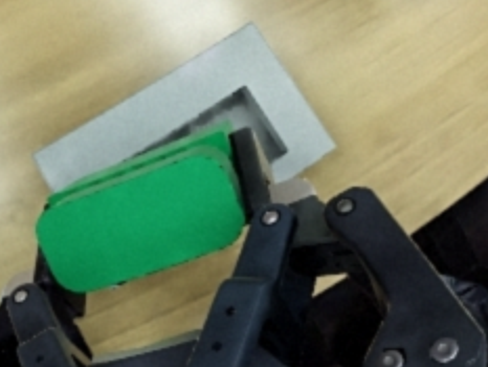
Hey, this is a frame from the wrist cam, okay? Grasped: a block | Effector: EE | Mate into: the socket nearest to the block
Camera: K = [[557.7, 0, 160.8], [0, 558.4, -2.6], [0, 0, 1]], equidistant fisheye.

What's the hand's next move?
Tilt the block's tail end 8.9° right and 11.4° up in the image, pivoting on its leading end. Twist it 9.8° counterclockwise, as seen from its tail end. Move the block 0.014 m right and 0.011 m up in the image. Then guide it straight in.
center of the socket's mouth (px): [201, 160]
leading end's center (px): [168, 186]
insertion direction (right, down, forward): [0.02, 0.32, 0.95]
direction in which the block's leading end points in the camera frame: [0.17, 0.12, 0.98]
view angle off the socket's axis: 3.5°

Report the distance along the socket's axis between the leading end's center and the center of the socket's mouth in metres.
Hard to tell when looking along the axis: probably 0.005 to 0.029 m. A side view would settle it.
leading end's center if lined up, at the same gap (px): [203, 158]
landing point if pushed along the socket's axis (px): [168, 186]
